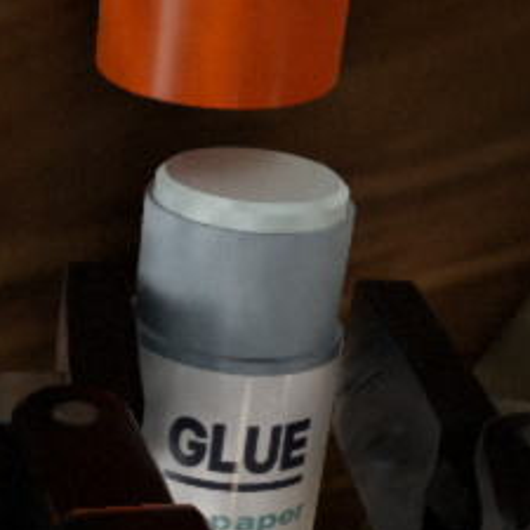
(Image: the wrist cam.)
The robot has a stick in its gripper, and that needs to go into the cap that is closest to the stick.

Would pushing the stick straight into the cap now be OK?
Not yet. Swing the stick's rear end 4° away from the camera, pivoting on its leading end. Move the stick 5.5 mm left and 0.8 mm away from the camera. Then guide it straight in.
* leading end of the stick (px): (252, 172)
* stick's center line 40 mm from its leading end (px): (215, 469)
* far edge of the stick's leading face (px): (254, 144)
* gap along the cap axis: 11.6 mm
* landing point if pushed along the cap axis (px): (264, 75)
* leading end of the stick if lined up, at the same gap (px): (205, 165)
